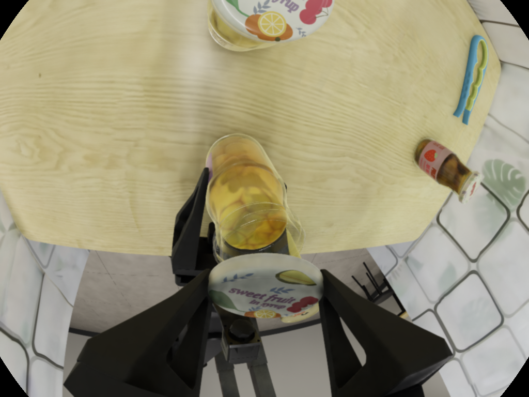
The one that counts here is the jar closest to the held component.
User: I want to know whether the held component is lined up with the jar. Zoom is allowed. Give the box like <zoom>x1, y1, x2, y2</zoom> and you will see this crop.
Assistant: <zoom>170, 190, 360, 380</zoom>
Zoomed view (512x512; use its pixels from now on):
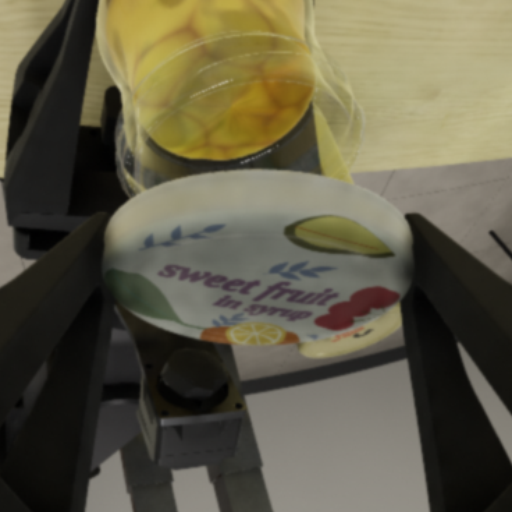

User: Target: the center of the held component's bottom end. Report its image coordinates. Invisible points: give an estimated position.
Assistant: (258, 257)

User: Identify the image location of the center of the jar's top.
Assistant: (249, 169)

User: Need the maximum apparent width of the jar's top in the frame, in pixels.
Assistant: 250 px

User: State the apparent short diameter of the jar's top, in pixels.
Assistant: 150 px

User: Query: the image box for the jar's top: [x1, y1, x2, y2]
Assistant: [122, 77, 367, 236]

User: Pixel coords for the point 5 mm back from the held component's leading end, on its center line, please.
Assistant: (258, 280)

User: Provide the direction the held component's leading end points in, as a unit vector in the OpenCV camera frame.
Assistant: [0.01, -0.62, 0.78]

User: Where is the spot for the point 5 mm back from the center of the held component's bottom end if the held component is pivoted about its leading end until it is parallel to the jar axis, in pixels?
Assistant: (264, 279)

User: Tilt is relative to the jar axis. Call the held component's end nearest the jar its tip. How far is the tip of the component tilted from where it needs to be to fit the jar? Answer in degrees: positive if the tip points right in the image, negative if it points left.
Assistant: +14°

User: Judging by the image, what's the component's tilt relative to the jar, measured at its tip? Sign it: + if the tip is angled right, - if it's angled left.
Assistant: 14°

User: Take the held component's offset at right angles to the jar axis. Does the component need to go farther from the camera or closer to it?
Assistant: Closer to the camera, by 1.1 mm.

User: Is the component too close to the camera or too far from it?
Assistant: Too far
